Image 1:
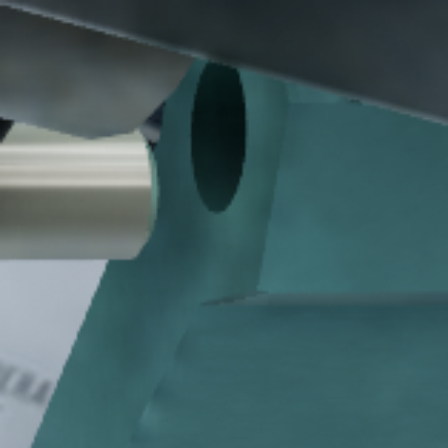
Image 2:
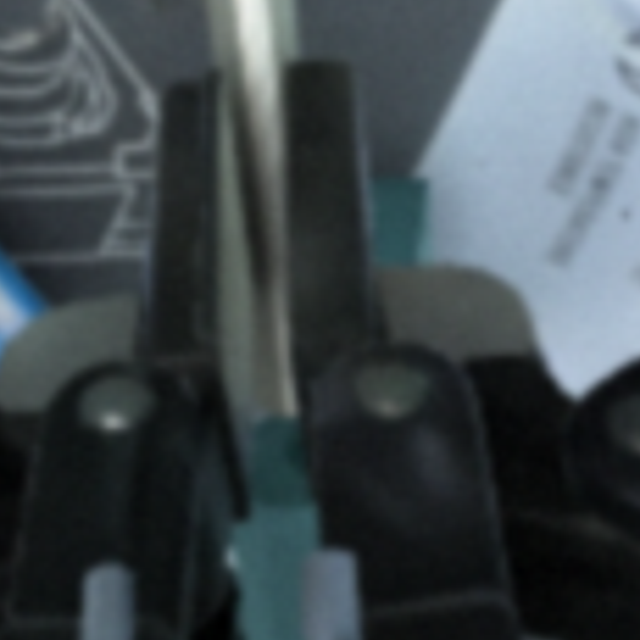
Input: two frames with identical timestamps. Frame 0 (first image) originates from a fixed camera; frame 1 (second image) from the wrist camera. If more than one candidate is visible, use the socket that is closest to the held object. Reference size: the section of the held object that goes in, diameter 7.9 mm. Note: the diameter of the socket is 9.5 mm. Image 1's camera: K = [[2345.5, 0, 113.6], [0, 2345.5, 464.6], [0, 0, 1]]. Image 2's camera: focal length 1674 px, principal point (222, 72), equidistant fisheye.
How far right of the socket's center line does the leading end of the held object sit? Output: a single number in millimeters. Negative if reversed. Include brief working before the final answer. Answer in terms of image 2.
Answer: Leading end at (294, 401), socket at (329, 450)
Gap along the axis ≈ 5.1 mm
Pushed straight in, it lands at (298, 443)
Its miss has a component of 30.3 px left
Scale that way ≈ 9.72 px/mm
Offset = 30.3 / 9.72 = 3.1 mm
Answer: -3.1
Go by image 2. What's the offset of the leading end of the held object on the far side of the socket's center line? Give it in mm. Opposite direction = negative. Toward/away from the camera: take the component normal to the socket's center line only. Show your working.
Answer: Image 2: leading end at (294, 401), socket at (329, 450)
Image 1: leading end at (141, 192), socket at (217, 133)
Let g be the gap along the axis, d the offset away from image 2's camera, and s the offset to the right in image 2
s ≈ -3.1 mm
In image 2 it looks 5.3 mm out along the axis: 0.83 g + 0.56 d + 0.01 s = 5.3
In image 1 it looks 3.5 mm across the axis (down is positive): 0.76 d - 0.65 s = 3.5
Solving: g = 5.1 mm, d = 2.0 mm
Answer: 2.0
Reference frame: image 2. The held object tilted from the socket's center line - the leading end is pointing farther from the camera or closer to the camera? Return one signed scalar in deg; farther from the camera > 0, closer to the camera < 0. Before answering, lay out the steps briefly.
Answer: If it were straight, the held object would be seen about 58° from end-on
It's seen about 59° from end-on
Its back end leans 59 - 58 = 1° farther from the camera, so its leading end points closer to the camera
Answer: -1
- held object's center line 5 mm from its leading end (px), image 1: (60, 192)
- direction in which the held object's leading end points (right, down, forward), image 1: [0.95, -0.03, 0.30]
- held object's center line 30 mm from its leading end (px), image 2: (264, 131)
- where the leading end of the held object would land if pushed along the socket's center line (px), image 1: (223, 193)
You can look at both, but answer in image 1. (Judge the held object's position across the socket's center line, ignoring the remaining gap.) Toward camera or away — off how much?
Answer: 1.1 mm toward the camera.
